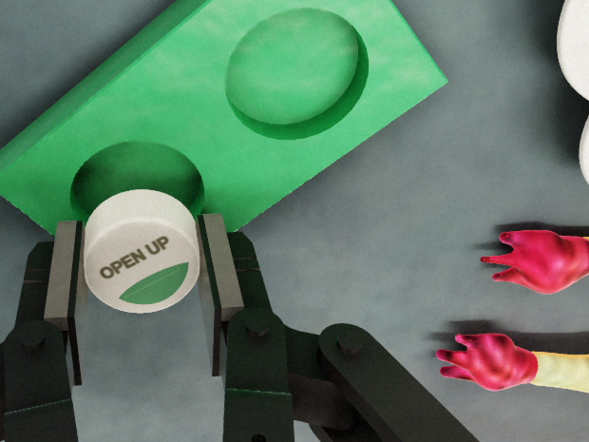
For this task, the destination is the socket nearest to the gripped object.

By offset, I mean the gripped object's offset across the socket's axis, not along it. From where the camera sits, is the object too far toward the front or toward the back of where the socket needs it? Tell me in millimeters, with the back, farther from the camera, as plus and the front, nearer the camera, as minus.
+11.3 mm

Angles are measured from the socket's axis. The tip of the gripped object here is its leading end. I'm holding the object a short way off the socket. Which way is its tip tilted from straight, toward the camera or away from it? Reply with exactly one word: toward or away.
away

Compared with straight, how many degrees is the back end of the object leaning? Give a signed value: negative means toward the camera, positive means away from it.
-4°
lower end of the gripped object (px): (140, 237)
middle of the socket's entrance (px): (137, 198)
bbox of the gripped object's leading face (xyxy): [83, 188, 196, 282]
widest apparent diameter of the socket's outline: 135 px
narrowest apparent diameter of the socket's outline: 109 px
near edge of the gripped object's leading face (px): (138, 188)
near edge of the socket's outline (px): (134, 140)
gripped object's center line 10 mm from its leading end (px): (141, 259)
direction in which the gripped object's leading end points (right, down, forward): [-0.08, -0.44, 0.89]
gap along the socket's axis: 3.1 mm
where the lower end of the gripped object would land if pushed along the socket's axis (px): (140, 230)
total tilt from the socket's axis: 4 degrees
